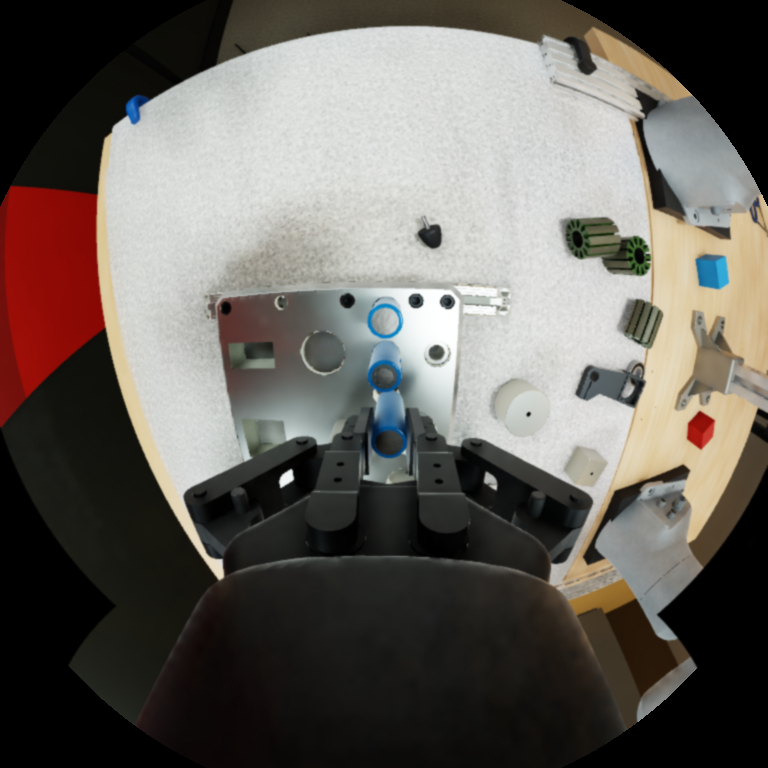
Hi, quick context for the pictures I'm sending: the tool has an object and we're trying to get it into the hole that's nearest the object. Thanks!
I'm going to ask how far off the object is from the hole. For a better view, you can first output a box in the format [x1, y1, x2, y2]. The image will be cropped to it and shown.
[320, 360, 420, 460]
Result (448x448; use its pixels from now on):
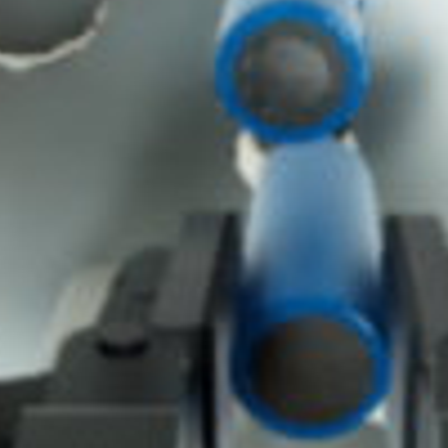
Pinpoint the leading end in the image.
(313, 188)
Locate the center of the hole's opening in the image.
(295, 154)
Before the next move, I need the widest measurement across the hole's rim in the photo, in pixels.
116 px
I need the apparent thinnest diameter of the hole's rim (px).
105 px
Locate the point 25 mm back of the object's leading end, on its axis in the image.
(312, 246)
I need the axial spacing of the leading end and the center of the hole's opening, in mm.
7 mm
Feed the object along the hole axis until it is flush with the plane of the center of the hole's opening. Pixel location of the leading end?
(313, 171)
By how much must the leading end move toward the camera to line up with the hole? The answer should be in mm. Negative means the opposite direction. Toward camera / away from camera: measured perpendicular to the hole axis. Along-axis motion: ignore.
+3
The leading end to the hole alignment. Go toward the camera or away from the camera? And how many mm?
Toward, 3 mm
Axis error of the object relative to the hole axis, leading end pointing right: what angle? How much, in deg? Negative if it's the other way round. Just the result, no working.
+1
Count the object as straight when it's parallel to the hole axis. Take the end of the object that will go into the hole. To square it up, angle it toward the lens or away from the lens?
Toward the lens
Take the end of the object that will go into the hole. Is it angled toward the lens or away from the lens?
Away from the lens
